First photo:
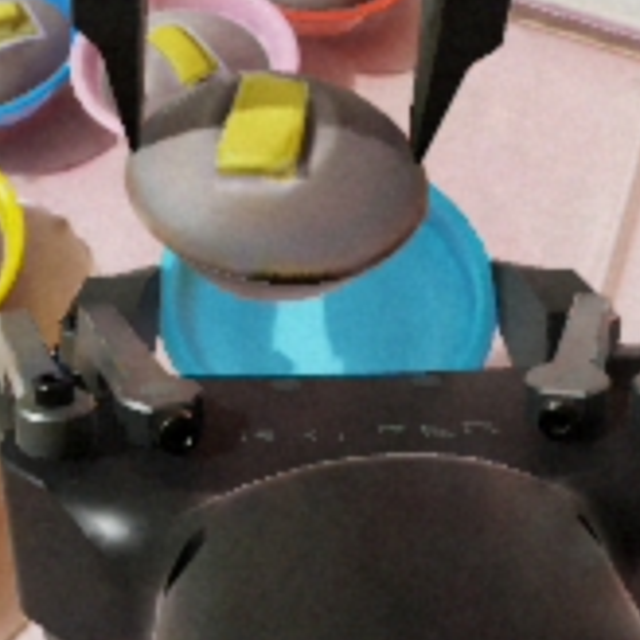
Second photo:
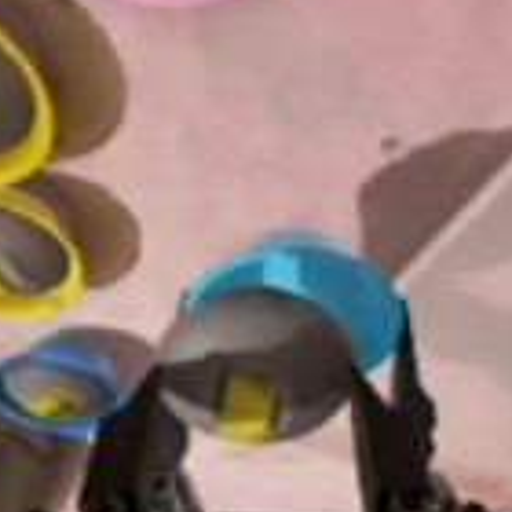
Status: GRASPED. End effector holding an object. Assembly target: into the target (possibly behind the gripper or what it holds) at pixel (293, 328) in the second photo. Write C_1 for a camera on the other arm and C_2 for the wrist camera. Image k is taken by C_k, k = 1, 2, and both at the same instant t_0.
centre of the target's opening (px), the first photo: (328, 285)
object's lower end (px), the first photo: (273, 234)
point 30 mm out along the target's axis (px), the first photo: (333, 209)
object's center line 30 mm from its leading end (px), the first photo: (281, 125)
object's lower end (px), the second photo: (257, 334)
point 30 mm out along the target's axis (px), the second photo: (290, 402)
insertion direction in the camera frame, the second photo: [0.03, -0.78, 0.62]
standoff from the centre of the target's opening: 9.3 mm
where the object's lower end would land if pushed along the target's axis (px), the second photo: (259, 313)
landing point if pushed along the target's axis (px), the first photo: (273, 256)
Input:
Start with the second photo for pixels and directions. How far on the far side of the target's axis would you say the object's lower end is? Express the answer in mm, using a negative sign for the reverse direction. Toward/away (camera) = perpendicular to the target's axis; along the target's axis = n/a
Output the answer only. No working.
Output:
-7.4
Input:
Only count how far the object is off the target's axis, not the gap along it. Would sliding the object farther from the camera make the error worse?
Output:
No
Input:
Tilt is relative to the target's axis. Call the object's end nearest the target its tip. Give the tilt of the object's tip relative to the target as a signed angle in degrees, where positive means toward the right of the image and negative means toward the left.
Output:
-3°
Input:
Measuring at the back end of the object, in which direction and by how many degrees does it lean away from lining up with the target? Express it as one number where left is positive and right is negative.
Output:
-3°
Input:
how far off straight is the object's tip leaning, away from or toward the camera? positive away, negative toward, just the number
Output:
+13°
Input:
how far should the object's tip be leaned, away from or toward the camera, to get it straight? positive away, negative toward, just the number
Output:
-13°
